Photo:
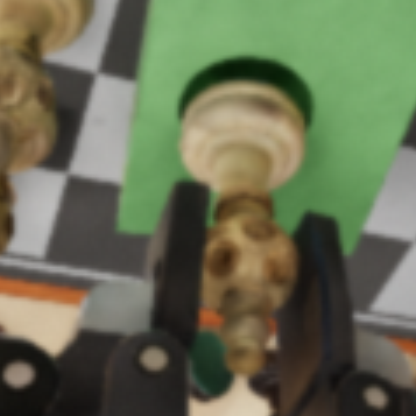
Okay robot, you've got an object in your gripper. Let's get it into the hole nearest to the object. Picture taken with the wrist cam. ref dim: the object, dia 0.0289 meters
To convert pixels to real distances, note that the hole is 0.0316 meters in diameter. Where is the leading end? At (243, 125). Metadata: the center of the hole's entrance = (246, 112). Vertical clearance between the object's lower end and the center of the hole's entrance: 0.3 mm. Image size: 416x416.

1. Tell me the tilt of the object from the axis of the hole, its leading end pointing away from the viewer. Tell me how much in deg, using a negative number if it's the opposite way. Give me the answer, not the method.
0.4
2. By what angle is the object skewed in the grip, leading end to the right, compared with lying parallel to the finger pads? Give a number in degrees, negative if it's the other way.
-1.3
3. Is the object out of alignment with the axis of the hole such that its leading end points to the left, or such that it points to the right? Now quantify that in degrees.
1.2 degrees right
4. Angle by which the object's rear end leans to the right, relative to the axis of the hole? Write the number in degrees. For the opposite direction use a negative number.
-1.2
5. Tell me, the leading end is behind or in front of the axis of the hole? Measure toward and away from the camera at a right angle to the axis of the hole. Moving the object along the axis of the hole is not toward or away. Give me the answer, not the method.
Behind
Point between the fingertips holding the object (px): (242, 230)
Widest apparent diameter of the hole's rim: 135 px
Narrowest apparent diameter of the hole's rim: 104 px
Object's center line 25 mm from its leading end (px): (245, 199)
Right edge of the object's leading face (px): (304, 122)
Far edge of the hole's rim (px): (249, 161)
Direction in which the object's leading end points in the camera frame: [-0.10, -0.64, 0.76]
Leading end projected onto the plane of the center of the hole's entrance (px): (243, 124)
